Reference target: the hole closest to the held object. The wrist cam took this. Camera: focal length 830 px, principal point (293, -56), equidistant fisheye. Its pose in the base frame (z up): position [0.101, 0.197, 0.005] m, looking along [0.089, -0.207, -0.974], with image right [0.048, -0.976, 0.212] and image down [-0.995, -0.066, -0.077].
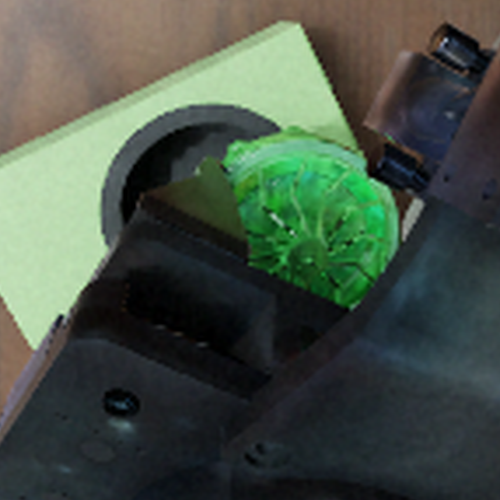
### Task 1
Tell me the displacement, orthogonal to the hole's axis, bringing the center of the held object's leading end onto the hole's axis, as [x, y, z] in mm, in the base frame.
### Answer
[-4.1, 18.1, 0.0]
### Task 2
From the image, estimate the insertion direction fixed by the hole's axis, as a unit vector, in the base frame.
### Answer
[0.00, 0.00, -1.00]
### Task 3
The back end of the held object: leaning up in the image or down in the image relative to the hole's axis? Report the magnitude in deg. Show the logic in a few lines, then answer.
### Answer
Leading end at (286, 213)
30 mm back along its center line: (305, 253)
If it were straight, that would be at (312, 243)
The difference has a component of 9.6 px down in the image
At about 4.0 px/mm, that's 9.6 / 4.0 = 2.4 mm
Its back end leans asin(2.4 / 30) = 5° that way, so its leading end points up in the image
So: Down, 5°
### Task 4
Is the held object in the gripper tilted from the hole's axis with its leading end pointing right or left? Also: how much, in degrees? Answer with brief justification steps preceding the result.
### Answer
Leading end at (286, 213)
30 mm back along its center line: (305, 253)
If it were straight, that would be at (312, 243)
The difference has a component of 6.9 px left
At about 4.16 px/mm, that's 6.9 / 4.16 = 1.7 mm
Its back end leans asin(1.7 / 30) = 3° that way, so its leading end points right
So: Right, 3°
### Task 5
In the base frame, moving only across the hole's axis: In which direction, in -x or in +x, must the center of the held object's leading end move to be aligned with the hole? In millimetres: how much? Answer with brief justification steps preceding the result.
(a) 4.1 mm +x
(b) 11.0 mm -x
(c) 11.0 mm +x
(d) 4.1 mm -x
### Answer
Move right ≈ -18.2 mm, along [0.05, -1.00, 0.00]
Move down in the image ≈ 3.2 mm, along [-1.00, -0.05, 0.00]
x: -18.2 × 0.05 + 3.2 × -1.0 = -4.1 mm
So: d
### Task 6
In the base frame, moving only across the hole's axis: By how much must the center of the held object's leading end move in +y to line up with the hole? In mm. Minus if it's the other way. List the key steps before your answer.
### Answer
Move right ≈ -18.2 mm, along [0.05, -1.00, 0.00]
Move down in the image ≈ 3.2 mm, along [-1.00, -0.05, 0.00]
y: -18.2 × -1.0 + 3.2 × -0.05 = 18.0 mm
So: 18.0
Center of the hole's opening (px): (211, 212)
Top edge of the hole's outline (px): (210, 123)
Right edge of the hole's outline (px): (300, 208)
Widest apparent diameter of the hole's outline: 181 px
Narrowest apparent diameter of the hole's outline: 173 px
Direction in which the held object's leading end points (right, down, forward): [-0.16, 0.00, 0.99]
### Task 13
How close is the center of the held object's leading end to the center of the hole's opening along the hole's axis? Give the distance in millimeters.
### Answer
Hard to tell at this size: about 6 to 31 mm. A closer look would settle it.
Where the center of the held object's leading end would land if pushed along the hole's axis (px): (273, 199)
